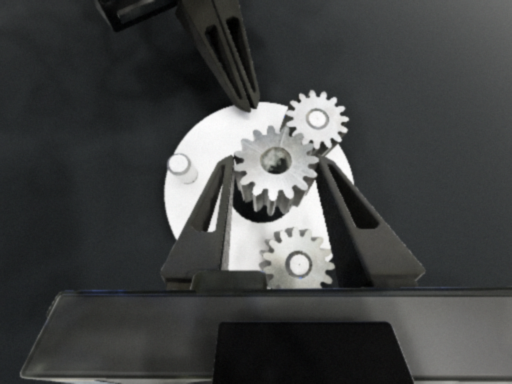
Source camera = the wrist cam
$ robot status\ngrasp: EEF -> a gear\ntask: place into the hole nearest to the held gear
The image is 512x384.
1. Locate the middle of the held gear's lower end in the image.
[273, 181]
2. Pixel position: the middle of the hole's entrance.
[262, 187]
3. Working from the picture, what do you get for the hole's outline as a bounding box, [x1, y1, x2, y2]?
[227, 154, 296, 222]
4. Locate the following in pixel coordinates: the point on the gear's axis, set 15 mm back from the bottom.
[274, 170]
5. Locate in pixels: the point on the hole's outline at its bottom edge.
[262, 223]
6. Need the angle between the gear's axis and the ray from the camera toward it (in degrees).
24°
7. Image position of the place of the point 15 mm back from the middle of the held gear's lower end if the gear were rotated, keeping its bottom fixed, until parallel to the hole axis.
[276, 174]
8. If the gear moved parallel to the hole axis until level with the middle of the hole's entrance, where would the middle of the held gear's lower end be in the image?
[268, 190]
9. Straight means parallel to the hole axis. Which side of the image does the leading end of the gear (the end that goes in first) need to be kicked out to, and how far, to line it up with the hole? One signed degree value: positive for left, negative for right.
5°
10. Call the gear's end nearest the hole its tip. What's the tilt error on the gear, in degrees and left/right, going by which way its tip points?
5° right
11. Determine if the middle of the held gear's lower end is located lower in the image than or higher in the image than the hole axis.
Lower
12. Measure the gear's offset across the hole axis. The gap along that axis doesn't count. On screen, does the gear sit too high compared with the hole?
No
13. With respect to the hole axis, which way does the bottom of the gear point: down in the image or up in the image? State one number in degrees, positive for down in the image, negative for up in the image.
10
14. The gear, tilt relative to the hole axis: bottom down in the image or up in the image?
Down
